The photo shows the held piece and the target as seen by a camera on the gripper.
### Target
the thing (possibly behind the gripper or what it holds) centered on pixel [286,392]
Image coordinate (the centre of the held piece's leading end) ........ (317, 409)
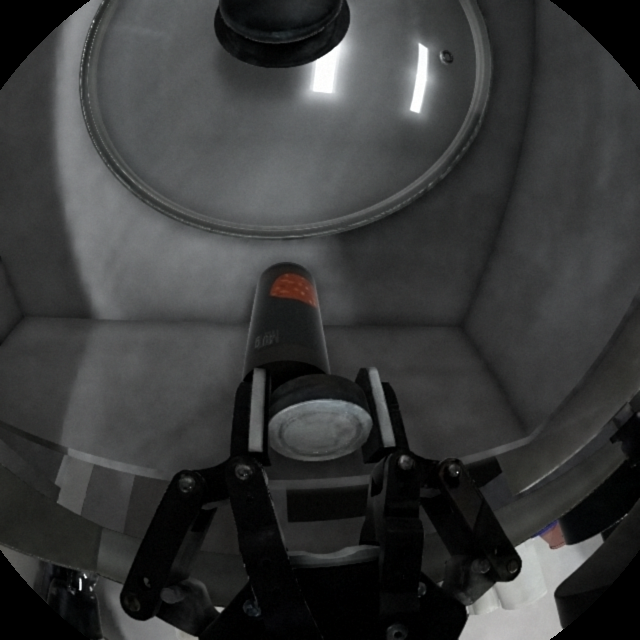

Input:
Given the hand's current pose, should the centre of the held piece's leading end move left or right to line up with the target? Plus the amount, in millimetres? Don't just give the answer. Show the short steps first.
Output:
Leading end at (317, 409), target at (286, 392)
Gap along the axis ≈ 11.3 mm
Pushed straight on, it lands at (314, 388)
Its miss has a component of 28.1 px right
Scale that way ≈ 2.32 px/mm
Offset = 28.1 / 2.32 = 12.1 mm
=> Left, 12.1 mm

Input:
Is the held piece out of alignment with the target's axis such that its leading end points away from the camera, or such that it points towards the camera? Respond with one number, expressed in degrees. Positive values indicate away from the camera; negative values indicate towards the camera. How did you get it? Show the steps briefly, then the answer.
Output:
Leading end at (317, 409)
10 mm back along its center line: (319, 429)
If it were straight, that would be at (319, 431)
The difference has a component of 1.2 px towards the camera
At about 1.26 px/mm, that's 1.2 / 1.26 = 1.0 mm
Its tail end leans asin(1.0 / 10) = 6° that way, so its leading end points away from the camera
=> +6

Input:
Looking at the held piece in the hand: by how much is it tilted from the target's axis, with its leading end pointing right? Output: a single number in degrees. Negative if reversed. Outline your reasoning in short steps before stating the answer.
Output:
Leading end at (317, 409)
10 mm back along its center line: (319, 429)
If it were straight, that would be at (319, 431)
The difference has a component of 0.2 px left
At about 2.64 px/mm, that's 0.2 / 2.64 = 0.1 mm
Its tail end leans asin(0.1 / 10) = 1° that way, so its leading end points right
=> +1

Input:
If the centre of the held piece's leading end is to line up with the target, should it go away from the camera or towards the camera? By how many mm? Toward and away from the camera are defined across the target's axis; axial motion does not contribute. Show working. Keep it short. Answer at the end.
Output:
Leading end at (317, 409), target at (286, 392)
Gap along the axis ≈ 11.3 mm
Pushed straight on, it lands at (314, 388)
Its miss has a component of 2.7 px towards the camera
Scale that way ≈ 1.41 px/mm
Offset = 2.7 / 1.41 = 1.9 mm
=> Away, 1.9 mm
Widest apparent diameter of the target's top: 92 px
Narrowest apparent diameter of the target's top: 57 px
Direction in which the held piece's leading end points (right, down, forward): [-0.09, -0.53, 0.84]
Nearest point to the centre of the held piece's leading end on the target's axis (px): (287, 414)
